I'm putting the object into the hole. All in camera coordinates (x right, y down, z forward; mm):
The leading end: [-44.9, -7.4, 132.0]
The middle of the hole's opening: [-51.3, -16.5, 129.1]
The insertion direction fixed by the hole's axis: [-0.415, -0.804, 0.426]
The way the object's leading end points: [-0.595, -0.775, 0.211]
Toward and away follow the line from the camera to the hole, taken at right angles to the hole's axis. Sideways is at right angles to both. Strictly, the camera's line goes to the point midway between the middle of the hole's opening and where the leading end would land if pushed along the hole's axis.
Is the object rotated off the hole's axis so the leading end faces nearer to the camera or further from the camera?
nearer
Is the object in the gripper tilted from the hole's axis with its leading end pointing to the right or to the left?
left
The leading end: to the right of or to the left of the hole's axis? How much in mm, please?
right, 3.9 mm
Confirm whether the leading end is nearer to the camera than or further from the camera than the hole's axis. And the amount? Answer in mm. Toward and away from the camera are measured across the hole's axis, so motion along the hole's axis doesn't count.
further, 6.4 mm
